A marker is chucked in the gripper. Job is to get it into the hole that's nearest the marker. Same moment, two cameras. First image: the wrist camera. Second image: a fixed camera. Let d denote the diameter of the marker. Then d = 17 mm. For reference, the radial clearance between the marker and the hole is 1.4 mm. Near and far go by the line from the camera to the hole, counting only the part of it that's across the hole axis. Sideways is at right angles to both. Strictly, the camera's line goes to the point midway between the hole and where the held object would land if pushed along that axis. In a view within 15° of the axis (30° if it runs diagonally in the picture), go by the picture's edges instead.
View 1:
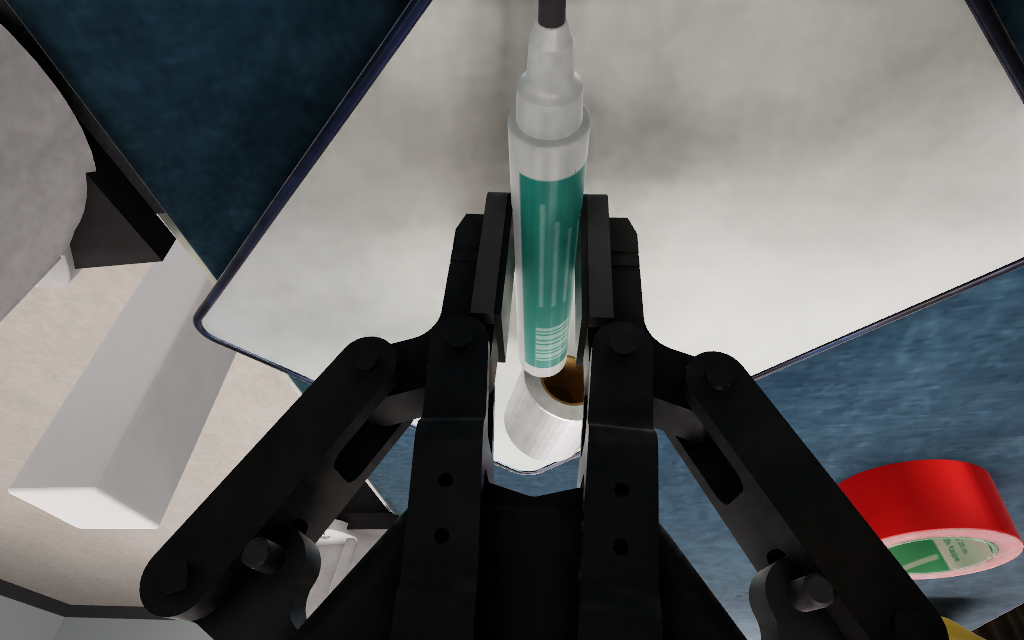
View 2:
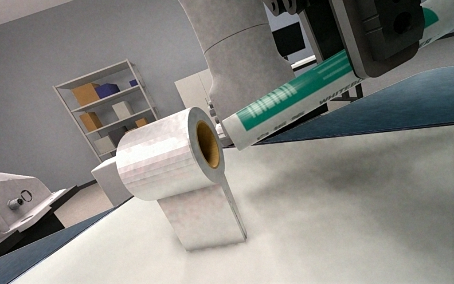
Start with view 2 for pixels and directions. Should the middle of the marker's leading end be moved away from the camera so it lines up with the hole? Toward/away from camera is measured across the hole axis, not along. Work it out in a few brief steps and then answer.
View 2: leading end at (230, 136), hole at (208, 144)
View 1: leading end at (542, 356), hole at (568, 379)
Let g be the gap along the axis, d the offset away from view 2's camera, and s the offset downward in view 2
s ≈ -0.2 mm
In view 2 it looks 11.0 mm out along the axis: 0.93 g + 0.36 d = 11.0
In view 1 it looks -12.0 mm across the axis (right is positive): -0.99 d - 0.15 s = -12.0
Solving: g = 7.1 mm, d = 12.2 mm
Answer: no

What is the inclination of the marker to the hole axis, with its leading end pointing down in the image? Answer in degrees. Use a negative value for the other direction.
12

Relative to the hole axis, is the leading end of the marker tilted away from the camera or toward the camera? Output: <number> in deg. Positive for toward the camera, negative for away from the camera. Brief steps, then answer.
If it were straight, the marker would be seen about 76° from end-on
It's seen about 87° from end-on
Its back end leans 87 - 76 = 11° away from the camera, so its leading end points toward the camera
Answer: 11
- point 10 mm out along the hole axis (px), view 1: (577, 364)
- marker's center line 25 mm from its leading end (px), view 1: (543, 319)
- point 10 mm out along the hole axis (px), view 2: (230, 137)
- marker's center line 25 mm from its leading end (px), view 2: (276, 109)
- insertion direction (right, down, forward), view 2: [-0.92, 0.29, 0.27]
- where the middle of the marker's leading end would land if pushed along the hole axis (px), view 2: (217, 140)
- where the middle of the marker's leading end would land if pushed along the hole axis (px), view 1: (537, 367)
